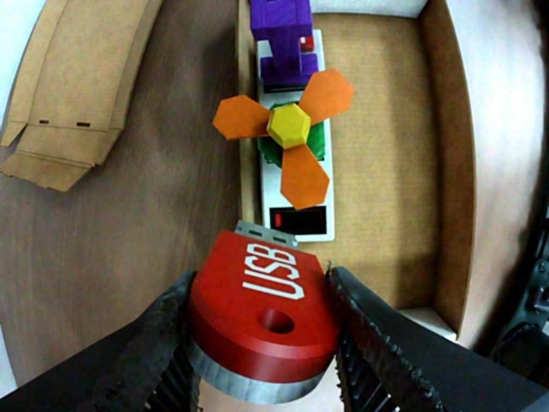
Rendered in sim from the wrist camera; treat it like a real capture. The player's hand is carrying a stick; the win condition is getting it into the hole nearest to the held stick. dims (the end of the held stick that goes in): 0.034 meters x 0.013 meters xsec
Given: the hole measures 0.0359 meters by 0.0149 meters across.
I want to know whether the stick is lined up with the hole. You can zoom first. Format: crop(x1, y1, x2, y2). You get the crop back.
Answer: crop(60, 140, 320, 400)
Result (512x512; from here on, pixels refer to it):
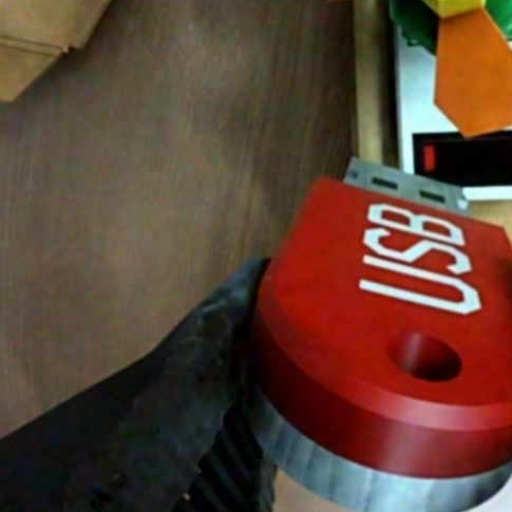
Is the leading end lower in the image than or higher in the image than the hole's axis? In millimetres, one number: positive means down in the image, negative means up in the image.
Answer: 3
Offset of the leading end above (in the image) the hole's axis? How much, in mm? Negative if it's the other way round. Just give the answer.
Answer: -3
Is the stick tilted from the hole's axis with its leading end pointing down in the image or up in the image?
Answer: Up
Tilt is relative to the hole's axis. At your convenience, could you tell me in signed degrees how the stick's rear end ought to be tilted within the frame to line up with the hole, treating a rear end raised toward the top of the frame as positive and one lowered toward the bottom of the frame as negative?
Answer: +7°
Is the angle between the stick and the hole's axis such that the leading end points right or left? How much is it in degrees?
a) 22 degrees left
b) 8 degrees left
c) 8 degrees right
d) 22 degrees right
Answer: b
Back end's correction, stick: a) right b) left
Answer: b
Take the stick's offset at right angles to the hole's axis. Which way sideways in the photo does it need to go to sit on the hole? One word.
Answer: right
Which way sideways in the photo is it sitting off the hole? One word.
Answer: left
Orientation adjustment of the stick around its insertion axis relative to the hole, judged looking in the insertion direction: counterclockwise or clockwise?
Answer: counterclockwise
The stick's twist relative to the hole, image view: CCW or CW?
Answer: CW
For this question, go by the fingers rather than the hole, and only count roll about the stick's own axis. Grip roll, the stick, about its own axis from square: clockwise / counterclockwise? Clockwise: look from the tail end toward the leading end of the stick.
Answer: Clockwise
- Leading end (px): [401, 190]
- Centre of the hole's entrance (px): [468, 159]
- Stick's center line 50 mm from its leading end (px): [400, 265]
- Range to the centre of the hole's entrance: 20.7 cm
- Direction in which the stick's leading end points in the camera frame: [-0.03, -0.21, 0.98]
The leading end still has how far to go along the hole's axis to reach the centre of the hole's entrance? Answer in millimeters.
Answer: Hard to tell when looking along the axis: roughly 35 to 57 mm. A side view would settle it.
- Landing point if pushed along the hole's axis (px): [421, 167]
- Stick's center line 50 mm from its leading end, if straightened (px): [365, 236]
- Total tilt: 11 degrees
